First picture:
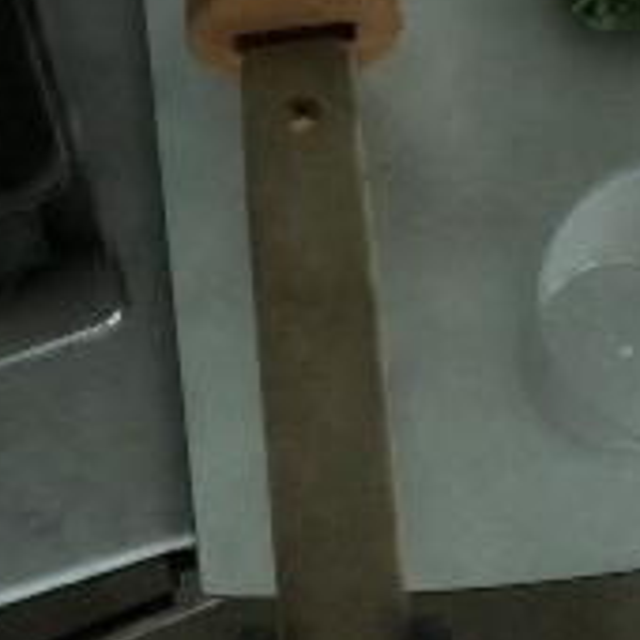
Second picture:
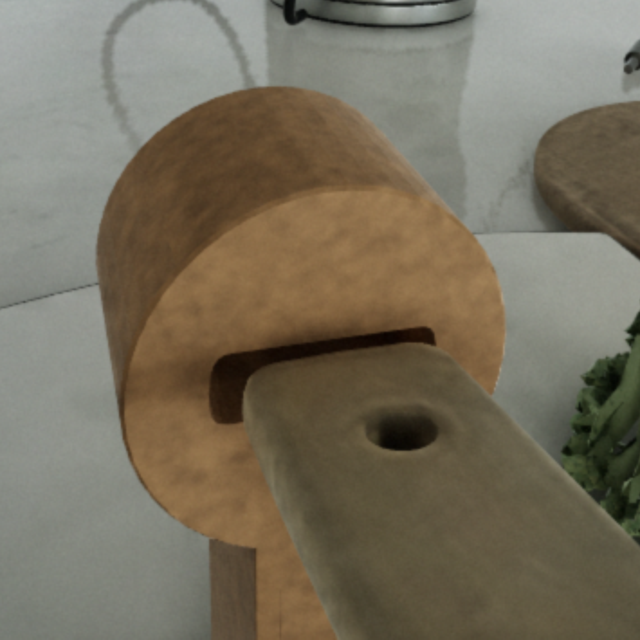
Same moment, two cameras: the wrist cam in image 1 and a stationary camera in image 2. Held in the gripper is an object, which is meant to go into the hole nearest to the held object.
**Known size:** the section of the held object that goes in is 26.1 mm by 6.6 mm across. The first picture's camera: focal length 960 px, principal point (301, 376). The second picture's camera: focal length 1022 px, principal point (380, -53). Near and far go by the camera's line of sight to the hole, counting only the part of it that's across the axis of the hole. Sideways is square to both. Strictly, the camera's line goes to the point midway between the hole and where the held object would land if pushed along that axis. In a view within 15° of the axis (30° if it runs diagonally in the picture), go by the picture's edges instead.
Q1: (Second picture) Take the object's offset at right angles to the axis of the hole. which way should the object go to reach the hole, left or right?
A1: left
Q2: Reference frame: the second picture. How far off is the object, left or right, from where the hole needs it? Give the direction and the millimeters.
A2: 1.3 mm right
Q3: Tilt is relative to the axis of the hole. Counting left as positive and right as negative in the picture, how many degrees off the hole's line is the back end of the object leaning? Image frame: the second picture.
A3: -4.6°
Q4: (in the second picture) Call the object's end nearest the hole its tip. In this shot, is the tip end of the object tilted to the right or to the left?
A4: It's tilted to the left.
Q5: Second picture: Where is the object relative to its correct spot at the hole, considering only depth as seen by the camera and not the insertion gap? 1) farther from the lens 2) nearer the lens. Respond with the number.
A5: 2
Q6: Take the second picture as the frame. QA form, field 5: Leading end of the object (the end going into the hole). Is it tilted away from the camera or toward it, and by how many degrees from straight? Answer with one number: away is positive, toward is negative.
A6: 7.6°
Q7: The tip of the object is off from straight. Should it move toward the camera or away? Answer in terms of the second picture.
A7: toward
